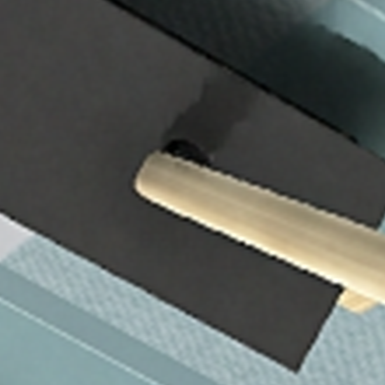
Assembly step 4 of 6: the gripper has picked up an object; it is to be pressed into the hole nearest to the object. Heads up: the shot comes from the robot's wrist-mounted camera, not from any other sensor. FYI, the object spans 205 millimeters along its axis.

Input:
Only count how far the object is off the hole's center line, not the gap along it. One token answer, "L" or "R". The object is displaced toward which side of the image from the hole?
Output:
L
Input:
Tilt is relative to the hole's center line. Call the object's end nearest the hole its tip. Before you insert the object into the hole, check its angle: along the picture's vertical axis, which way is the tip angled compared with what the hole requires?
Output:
Down
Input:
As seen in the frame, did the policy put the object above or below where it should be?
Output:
Below
